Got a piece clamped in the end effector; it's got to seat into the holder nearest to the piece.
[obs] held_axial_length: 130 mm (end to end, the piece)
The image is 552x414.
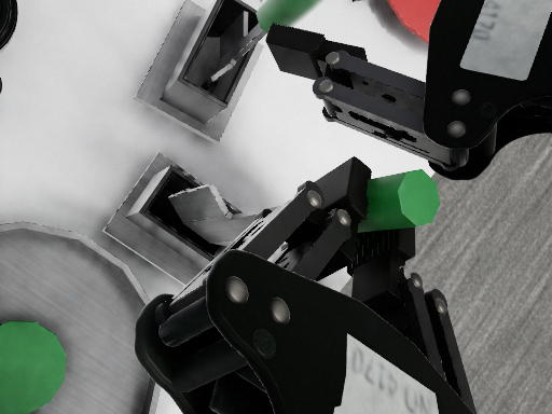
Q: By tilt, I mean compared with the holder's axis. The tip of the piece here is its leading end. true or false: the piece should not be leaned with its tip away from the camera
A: false
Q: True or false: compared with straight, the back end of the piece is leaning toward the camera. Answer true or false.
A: false
